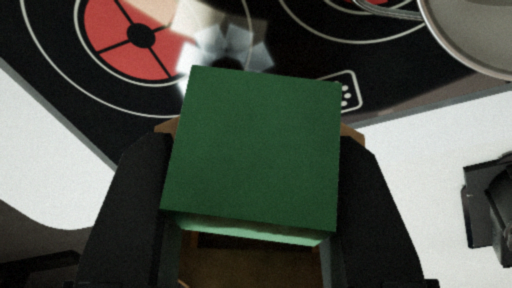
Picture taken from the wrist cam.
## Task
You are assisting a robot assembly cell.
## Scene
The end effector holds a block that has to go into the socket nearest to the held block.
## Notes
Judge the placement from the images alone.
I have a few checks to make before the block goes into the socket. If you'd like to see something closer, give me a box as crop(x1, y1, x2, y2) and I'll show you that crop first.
crop(140, 68, 360, 288)
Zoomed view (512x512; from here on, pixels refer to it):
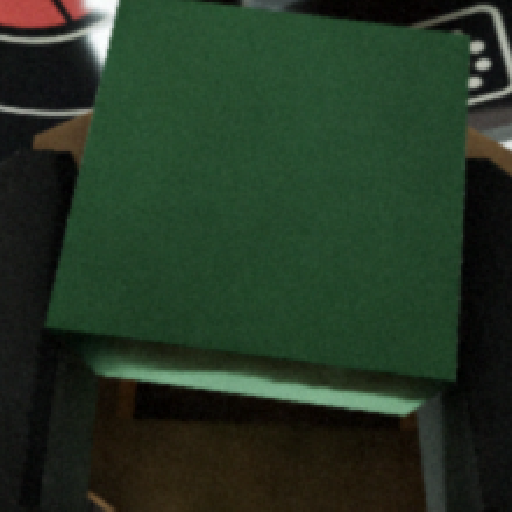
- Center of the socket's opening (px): (272, 281)

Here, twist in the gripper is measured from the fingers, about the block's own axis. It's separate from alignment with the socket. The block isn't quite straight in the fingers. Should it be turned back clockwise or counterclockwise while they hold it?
It should be turned back counterclockwise, 8 degrees.

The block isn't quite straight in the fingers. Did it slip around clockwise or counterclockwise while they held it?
It slipped around clockwise, 8 degrees.
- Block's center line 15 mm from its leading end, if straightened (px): (267, 206)
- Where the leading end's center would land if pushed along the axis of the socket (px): (266, 280)

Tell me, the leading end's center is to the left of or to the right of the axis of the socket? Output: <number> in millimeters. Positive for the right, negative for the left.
-0.9

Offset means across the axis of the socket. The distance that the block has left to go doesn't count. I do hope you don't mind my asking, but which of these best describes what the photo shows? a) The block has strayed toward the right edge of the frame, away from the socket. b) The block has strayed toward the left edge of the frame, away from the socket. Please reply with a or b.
b

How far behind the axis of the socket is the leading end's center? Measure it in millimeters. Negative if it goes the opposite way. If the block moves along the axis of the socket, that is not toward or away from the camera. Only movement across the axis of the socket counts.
0.1

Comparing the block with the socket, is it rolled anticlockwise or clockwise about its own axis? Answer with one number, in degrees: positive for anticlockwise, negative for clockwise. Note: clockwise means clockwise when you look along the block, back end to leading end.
-5

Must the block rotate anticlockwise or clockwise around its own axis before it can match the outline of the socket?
Anticlockwise
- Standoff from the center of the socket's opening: 16.2 mm

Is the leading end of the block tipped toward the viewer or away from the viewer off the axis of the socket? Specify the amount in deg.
0°
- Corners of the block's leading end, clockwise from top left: (144, 98), (425, 134), (407, 416), (88, 374)
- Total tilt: 1°
